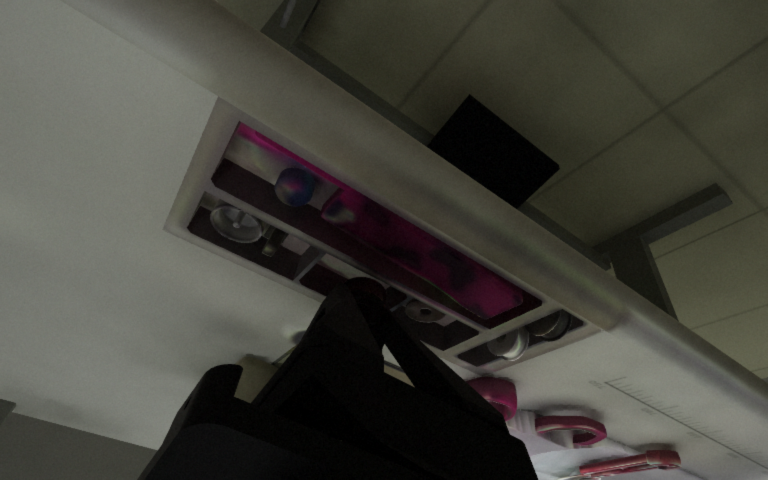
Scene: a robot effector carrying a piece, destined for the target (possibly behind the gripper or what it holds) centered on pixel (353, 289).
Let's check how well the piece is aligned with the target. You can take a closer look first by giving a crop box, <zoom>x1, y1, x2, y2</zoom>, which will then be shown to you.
<zoom>230, 160, 500, 430</zoom>
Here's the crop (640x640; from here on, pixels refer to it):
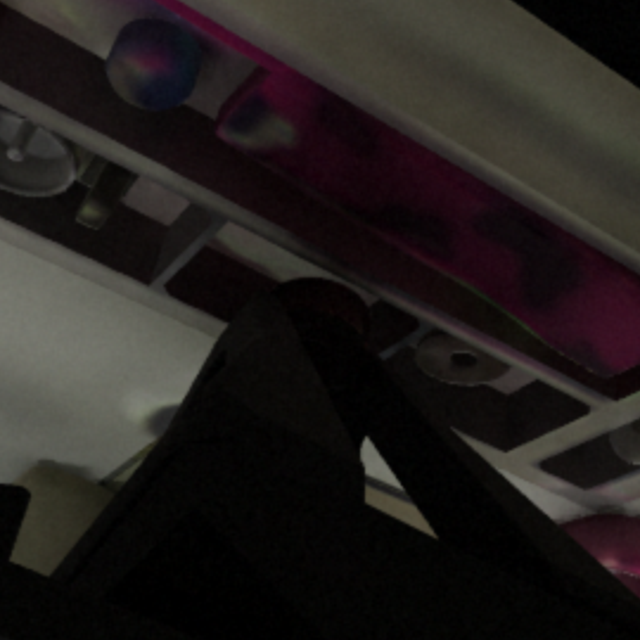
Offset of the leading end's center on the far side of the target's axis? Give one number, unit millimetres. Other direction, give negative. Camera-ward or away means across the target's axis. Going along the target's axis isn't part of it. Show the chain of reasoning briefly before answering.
Leading end at (316, 317), target at (291, 306)
Gap along the axis ≈ 5.3 mm
Pushed straight in, it lands at (320, 294)
Its miss has a component of 17.2 px nearer to the camera
Scale that way ≈ 2.94 px/mm
Offset = 17.2 / 2.94 = 5.9 mm
So: -5.9
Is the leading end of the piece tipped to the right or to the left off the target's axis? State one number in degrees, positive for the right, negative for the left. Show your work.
Leading end at (316, 317)
10 mm back along its center line: (309, 357)
If it were straight, that would be at (307, 364)
The difference has a component of 0.1 px to the right
At about 5.63 px/mm, that's 0.1 / 5.63 = 0.0 mm
Its tail end leans asin(0.0 / 10) = 0° that way
So: 0
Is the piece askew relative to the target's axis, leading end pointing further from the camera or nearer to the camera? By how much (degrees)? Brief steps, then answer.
If it were straight, the piece would be seen about 57° from end-on
It's seen about 46° from end-on
Its tail end leans 57 - 46 = 11° nearer to the camera, so its leading end points further from the camera
So: 11° further
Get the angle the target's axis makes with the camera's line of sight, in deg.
57
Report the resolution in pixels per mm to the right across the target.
5.2
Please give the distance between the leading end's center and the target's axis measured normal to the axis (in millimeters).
7.7
